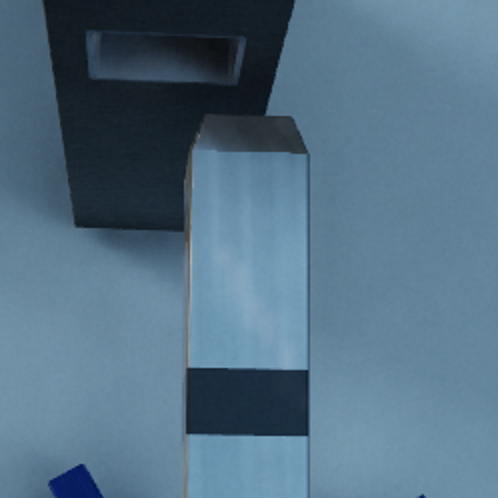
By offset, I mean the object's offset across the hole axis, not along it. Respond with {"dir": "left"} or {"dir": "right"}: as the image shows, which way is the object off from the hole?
{"dir": "right"}

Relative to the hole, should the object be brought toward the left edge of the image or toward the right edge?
It should be brought toward the left edge.

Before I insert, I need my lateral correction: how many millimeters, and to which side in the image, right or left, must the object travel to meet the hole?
7.6 mm, left

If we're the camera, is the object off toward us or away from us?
away from us
